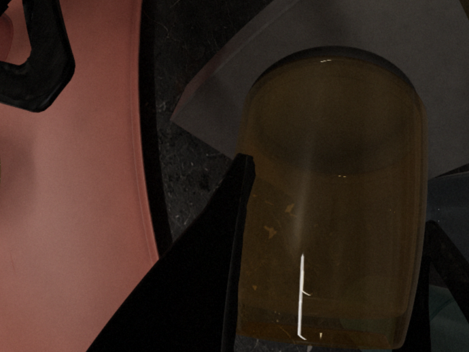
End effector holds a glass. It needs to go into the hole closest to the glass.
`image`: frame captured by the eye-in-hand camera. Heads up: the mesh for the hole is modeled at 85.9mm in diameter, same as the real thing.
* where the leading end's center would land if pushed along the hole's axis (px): (333, 118)
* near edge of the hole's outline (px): (328, 45)
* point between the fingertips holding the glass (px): (342, 203)
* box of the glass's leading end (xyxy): [243, 53, 427, 175]

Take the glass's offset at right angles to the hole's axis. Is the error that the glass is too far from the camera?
No

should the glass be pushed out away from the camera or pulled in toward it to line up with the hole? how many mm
pushed out away from the camera, 3.8 mm
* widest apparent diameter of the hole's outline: 176 px
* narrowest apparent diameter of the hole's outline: 132 px
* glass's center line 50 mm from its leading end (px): (325, 230)

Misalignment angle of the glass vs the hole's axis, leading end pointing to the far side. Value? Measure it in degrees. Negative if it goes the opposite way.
-7

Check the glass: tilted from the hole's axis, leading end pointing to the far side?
no
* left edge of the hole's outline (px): (246, 130)
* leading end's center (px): (334, 128)
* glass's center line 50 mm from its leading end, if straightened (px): (338, 223)
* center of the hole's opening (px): (332, 124)
